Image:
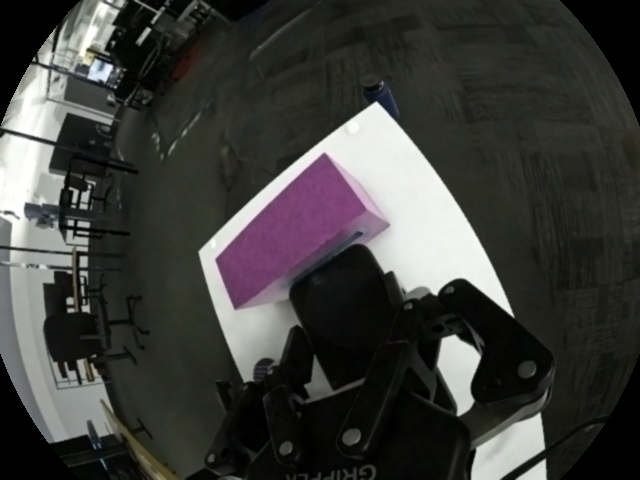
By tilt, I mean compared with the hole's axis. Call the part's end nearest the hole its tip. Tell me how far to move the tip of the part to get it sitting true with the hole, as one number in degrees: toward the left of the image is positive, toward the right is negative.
2°

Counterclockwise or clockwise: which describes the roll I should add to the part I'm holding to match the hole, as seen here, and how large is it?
Counterclockwise, 7°.

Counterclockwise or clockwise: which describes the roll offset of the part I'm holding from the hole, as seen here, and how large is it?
Clockwise, 7°.

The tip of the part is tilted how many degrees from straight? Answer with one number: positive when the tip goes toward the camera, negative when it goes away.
-6°

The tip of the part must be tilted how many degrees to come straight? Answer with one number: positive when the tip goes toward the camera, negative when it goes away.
+6°

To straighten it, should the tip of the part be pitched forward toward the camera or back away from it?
The tip should be pitched forward toward the camera.
